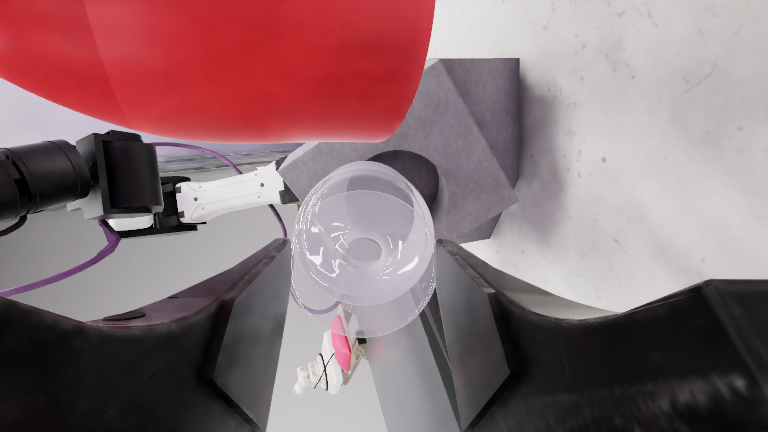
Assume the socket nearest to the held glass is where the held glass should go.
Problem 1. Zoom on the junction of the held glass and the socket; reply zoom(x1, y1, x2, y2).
zoom(150, 52, 530, 432)
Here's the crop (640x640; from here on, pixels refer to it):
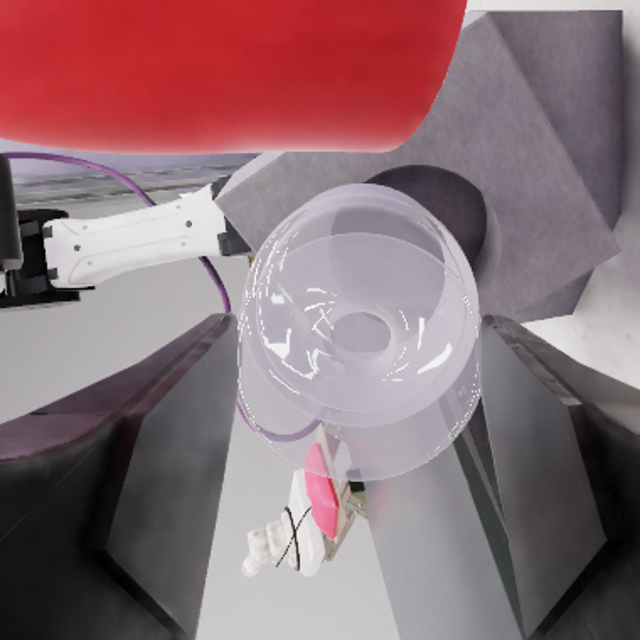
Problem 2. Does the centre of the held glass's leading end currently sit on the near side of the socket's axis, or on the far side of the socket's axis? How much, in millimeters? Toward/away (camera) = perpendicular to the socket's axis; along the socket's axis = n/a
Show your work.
Leading end at [363, 272], socket at [415, 250]
Gap along the axis ≈ 27.0 mm
Pushed straight in, it lands at [362, 249]
Its miss has a component of 9.0 px to the near side
Scale that way ≈ 2.22 px/mm
Offset = 9.0 / 2.22 = 4.1 mm
So: 4.1 mm to the near side
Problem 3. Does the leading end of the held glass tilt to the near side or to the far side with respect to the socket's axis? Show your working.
Leading end at [363, 272]
50 mm back along its center line: [361, 300]
If it were straight, that would be at [364, 331]
The difference has a component of 29.1 px to the near side
At about 2.89 px/mm, that's 29.1 / 2.89 = 10.1 mm
Its back end leans asin(10.1 / 50) = 12° that way, so its leading end points to the far side
So: Far side
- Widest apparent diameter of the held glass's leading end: 177 px
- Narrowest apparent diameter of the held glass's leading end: 173 px
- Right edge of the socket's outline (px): [501, 238]
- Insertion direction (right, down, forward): [-0.05, -0.37, 0.93]
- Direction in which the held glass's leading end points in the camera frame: [-0.04, -0.18, 0.98]
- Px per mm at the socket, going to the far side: 2.2
